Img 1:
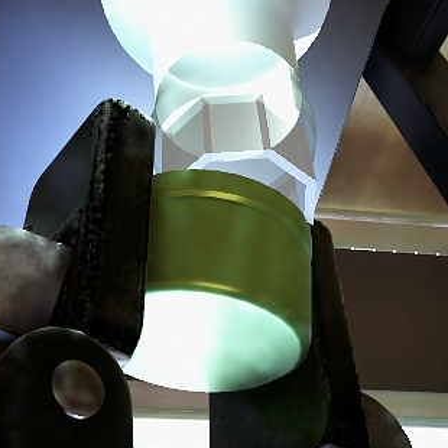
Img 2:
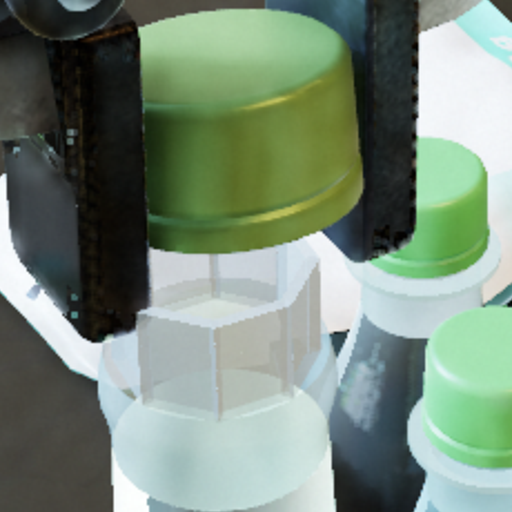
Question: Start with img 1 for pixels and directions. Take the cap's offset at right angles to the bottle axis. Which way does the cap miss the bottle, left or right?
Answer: left
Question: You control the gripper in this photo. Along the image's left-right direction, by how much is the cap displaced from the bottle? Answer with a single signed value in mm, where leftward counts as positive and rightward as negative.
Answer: +4.7 mm
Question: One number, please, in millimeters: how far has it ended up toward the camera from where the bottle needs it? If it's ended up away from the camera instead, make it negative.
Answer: +0.8 mm
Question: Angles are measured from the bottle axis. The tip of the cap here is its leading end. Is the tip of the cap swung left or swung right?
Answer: It's swung right.
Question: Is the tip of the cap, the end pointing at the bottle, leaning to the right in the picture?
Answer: Yes
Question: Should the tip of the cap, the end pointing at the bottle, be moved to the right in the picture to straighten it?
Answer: No
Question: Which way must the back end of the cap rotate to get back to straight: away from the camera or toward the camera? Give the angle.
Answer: Toward the camera, 7°
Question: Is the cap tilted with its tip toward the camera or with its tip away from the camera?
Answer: It's tilted 7° with its tip toward the camera.
